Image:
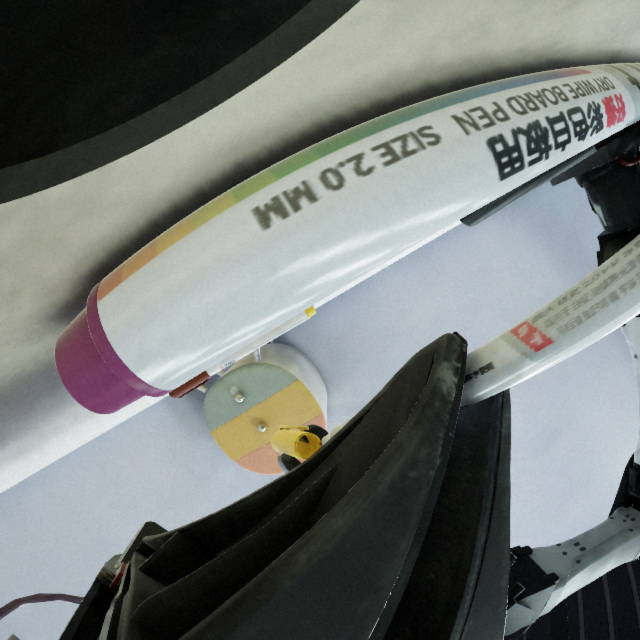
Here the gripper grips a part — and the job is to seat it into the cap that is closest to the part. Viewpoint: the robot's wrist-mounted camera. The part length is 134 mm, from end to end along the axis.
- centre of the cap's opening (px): (308, 446)
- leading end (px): (320, 444)
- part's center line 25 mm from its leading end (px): (361, 428)
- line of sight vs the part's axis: 32 degrees
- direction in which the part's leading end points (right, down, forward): [-0.49, 0.49, 0.72]
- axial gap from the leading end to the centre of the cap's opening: 6.6 mm
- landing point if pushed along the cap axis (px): (314, 443)
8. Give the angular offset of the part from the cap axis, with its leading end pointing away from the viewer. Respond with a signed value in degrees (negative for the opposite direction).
-7
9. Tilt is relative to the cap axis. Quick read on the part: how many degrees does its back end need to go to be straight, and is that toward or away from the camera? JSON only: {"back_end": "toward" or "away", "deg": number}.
{"back_end": "toward", "deg": 7}
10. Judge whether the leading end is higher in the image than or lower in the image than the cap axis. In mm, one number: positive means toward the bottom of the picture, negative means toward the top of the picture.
-1.6
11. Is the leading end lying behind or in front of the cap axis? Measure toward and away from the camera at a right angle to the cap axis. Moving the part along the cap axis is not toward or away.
behind
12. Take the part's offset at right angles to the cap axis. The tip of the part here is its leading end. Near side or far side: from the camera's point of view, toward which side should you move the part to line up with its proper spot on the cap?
Near side
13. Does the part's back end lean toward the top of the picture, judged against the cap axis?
yes
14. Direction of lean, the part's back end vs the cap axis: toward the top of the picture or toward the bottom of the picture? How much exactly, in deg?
up, 15 degrees
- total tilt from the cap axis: 16 degrees
